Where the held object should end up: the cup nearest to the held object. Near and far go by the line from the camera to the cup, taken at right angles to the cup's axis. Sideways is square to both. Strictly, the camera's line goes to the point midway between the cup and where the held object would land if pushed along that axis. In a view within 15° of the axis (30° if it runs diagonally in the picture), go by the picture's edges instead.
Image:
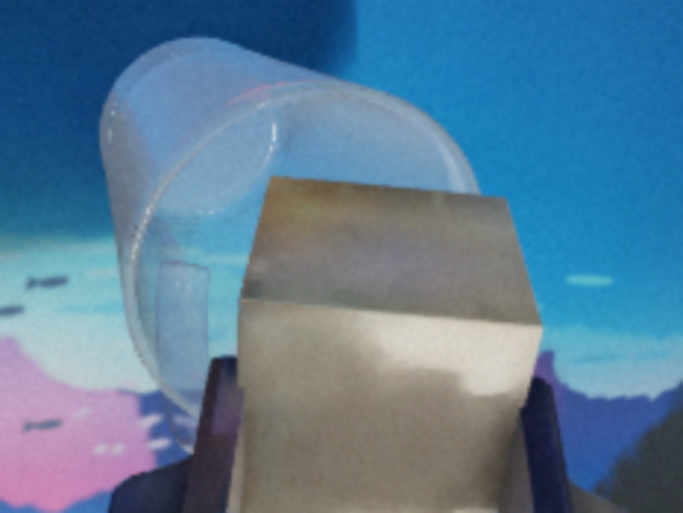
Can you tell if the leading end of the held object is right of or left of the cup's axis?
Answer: right
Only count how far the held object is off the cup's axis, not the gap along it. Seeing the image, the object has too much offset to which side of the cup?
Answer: The right
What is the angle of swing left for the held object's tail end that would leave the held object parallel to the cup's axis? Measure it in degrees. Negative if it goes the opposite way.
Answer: -21
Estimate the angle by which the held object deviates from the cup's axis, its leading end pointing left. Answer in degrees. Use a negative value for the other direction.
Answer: -21
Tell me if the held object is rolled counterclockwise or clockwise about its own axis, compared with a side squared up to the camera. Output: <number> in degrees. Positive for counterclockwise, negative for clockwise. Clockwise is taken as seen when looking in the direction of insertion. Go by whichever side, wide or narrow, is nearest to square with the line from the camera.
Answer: -6
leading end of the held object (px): [377, 288]
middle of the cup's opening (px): [318, 277]
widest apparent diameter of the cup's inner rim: 368 px
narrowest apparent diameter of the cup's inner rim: 310 px
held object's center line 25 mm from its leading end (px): [377, 352]
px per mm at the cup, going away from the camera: 3.6
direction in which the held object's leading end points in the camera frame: [0.01, -0.53, 0.85]
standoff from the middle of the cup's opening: 13.0 mm
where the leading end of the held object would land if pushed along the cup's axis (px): [354, 264]
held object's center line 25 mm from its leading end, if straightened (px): [427, 341]
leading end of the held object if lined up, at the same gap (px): [339, 302]
